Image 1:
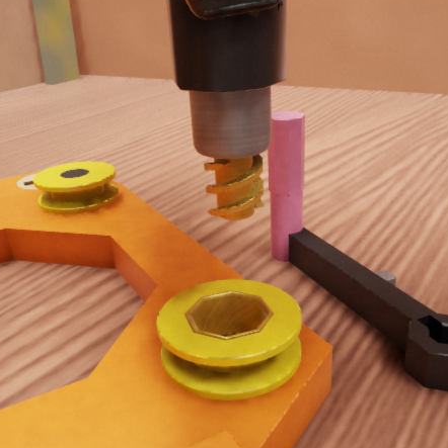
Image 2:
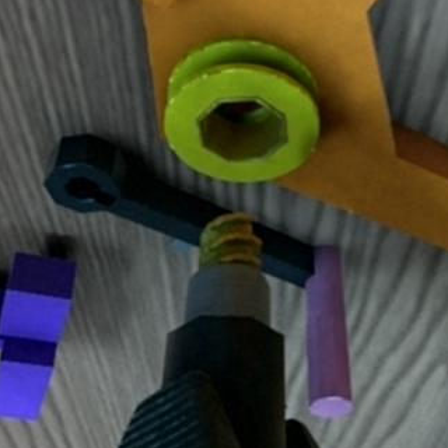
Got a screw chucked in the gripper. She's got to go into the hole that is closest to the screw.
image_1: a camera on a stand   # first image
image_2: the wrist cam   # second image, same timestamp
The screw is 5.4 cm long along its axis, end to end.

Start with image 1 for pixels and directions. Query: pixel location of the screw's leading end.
[236, 213]
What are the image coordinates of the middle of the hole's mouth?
[228, 312]
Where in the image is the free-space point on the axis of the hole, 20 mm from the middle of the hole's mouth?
[223, 235]
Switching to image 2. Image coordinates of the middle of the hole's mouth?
[242, 132]
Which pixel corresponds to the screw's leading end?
[231, 226]
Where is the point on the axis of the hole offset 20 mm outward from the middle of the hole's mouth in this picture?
[240, 201]
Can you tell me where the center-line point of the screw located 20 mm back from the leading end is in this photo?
[227, 309]
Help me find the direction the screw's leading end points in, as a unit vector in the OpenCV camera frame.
[-0.03, -0.77, 0.64]
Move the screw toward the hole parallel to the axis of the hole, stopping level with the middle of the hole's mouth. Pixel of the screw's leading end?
[235, 141]
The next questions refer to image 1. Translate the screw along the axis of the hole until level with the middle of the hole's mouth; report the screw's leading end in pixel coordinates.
[240, 308]
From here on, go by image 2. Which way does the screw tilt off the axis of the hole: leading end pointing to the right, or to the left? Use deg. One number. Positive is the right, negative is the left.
0
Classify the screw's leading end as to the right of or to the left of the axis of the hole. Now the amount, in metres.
0.0016 m left
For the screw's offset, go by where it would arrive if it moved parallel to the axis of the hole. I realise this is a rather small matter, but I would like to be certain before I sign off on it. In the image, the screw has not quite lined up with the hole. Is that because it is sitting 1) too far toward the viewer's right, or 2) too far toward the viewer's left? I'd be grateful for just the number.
2
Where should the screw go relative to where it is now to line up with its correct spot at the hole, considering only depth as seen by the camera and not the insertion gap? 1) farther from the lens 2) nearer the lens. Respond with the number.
2
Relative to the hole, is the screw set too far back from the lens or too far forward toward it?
Too far back from the lens, 2.8 mm.
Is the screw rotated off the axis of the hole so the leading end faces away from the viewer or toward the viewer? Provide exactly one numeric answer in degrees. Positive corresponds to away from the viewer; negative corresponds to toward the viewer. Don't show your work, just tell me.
0
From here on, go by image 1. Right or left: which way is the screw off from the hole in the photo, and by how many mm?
Right, 2.9 mm
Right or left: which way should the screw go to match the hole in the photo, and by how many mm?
Left, 2.9 mm
